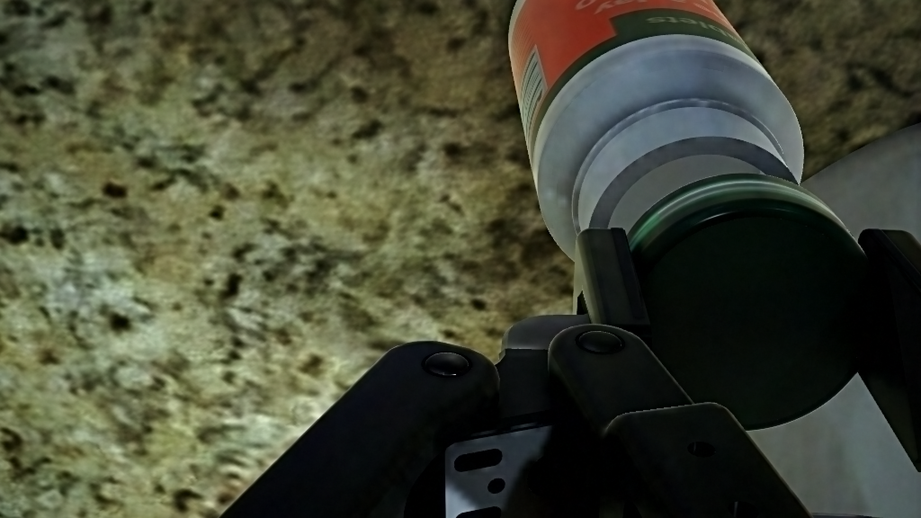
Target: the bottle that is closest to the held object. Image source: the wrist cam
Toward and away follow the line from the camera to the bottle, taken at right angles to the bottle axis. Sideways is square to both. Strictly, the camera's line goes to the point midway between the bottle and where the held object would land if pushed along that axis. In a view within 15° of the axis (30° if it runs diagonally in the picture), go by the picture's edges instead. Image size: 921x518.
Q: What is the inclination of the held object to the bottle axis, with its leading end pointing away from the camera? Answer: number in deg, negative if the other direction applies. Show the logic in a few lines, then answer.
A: If it were straight, the held object would be seen about 37° from end-on
It's seen about 27° from end-on
Its tail end leans 37 - 27 = 10° closer to the camera, so its leading end points farther from the camera
Answer: +10
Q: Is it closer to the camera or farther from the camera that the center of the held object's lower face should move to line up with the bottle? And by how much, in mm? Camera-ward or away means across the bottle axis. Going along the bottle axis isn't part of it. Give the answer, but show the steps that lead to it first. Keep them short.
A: Leading end at (731, 286), bottle at (696, 236)
Gap along the axis ≈ 11.5 mm
Pushed straight on, it lands at (714, 250)
Its miss has a component of 20.3 px farther from the camera
Scale that way ≈ 4.81 px/mm
Offset = 20.3 / 4.81 = 4.2 mm
Answer: 4.2 mm closer
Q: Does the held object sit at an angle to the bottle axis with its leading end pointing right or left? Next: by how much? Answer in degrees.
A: 0°
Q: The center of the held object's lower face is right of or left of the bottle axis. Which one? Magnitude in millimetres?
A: 1.8 mm right
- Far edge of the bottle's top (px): (732, 315)
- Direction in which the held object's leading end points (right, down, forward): [0.05, -0.40, 0.92]
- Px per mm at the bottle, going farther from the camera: 4.9
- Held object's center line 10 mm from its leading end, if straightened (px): (747, 321)
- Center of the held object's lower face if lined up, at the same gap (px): (712, 271)
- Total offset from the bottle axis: 4.6 mm
